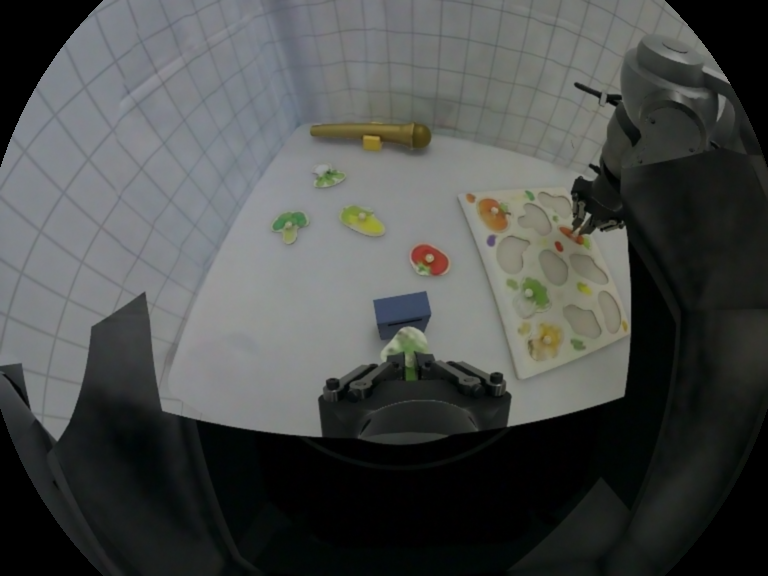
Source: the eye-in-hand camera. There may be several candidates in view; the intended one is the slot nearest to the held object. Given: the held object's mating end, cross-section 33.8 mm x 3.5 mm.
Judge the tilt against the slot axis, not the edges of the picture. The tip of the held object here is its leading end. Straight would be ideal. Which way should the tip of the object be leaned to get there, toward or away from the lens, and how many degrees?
Toward the lens, 22°
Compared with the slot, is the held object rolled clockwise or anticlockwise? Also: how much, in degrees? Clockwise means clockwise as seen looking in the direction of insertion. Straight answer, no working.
anticlockwise, 8°
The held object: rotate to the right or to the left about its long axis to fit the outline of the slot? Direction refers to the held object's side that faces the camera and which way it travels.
right
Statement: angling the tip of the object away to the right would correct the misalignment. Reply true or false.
false
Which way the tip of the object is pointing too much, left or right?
It points too much to the right.
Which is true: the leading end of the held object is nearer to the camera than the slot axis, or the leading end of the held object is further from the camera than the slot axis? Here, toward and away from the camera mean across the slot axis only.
nearer
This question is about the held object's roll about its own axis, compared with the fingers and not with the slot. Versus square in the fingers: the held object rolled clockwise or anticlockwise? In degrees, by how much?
anticlockwise, 8°
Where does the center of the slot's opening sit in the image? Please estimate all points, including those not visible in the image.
(404, 322)
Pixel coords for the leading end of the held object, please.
(406, 327)
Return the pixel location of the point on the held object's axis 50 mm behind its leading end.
(411, 374)
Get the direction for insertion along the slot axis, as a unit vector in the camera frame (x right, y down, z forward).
[-0.16, -0.91, 0.39]
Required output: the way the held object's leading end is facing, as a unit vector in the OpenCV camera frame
[-0.04, -0.72, 0.70]
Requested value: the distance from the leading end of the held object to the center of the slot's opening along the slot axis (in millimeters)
10.6 mm
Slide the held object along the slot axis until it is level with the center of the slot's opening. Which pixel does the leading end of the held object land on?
(404, 317)
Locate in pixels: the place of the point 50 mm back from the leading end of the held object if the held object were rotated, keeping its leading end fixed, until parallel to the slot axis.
(416, 379)
